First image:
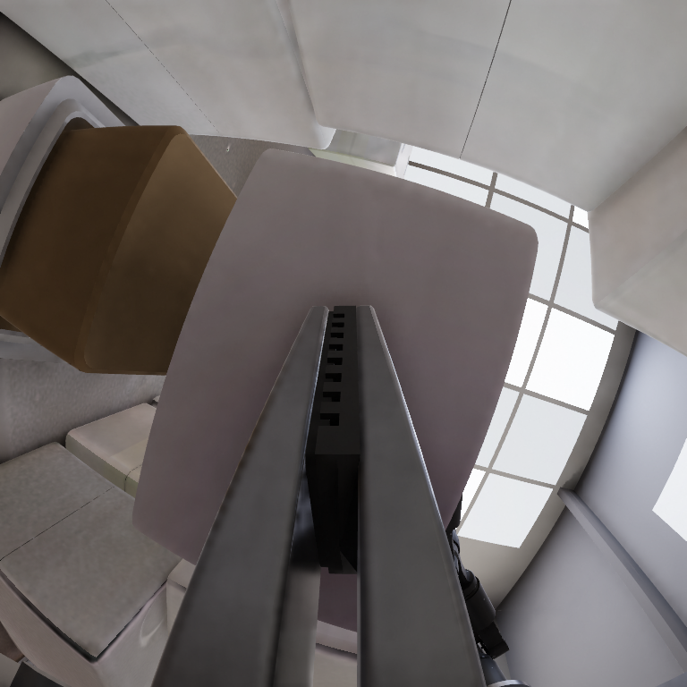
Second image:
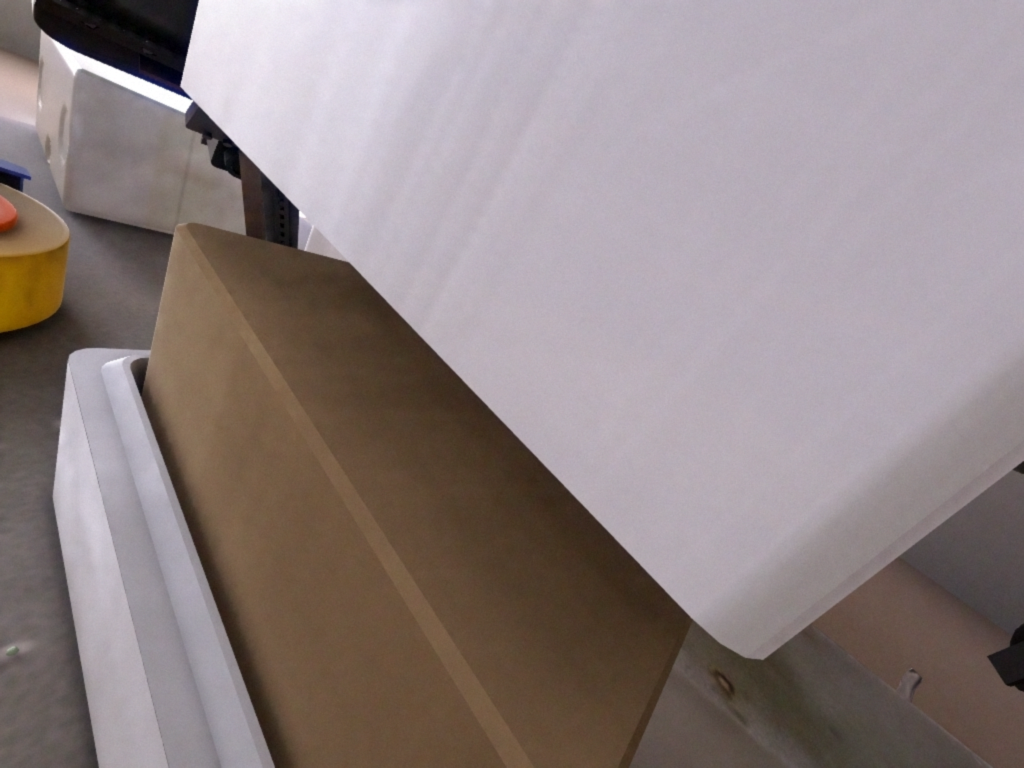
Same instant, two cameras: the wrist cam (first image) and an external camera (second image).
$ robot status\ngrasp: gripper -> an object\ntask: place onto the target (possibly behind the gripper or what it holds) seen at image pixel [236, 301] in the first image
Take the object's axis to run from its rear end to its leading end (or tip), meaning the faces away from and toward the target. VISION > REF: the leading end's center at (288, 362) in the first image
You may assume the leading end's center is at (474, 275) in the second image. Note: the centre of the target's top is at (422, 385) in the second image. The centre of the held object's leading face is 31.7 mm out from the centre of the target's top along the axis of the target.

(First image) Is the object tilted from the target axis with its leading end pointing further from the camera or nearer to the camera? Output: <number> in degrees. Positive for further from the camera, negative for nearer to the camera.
+0.3
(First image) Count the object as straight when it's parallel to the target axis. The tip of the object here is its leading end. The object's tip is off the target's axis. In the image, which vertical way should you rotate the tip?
Down
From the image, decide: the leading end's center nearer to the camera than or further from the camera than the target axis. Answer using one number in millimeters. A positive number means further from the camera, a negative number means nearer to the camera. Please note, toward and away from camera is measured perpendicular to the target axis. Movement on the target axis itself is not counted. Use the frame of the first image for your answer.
+20.4
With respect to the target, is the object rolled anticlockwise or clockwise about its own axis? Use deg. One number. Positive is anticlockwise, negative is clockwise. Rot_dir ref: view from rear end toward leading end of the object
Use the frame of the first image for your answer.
-0.3
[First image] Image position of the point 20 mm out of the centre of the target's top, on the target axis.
(271, 312)
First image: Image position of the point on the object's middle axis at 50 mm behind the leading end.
(375, 394)
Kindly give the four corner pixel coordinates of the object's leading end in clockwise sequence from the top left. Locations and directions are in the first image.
(270, 136), (344, 304), (297, 431), (128, 537)
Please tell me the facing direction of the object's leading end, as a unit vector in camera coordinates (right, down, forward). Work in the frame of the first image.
[-0.93, -0.34, 0.12]
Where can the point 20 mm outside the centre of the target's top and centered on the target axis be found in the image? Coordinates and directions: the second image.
(451, 331)
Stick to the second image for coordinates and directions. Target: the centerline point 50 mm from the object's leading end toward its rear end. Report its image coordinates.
(553, 129)
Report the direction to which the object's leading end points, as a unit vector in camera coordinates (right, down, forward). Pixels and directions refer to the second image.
[-0.51, 0.79, 0.34]
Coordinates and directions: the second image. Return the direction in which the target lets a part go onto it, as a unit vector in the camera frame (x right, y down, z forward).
[-0.49, 0.79, 0.36]
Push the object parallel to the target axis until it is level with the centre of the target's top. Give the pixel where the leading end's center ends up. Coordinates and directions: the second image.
(435, 351)
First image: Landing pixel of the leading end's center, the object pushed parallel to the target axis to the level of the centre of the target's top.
(238, 344)
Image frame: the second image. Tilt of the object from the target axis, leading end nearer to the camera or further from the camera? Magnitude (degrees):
Nearer, 1.0°
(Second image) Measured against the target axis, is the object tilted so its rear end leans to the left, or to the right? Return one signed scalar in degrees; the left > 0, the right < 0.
-1.2
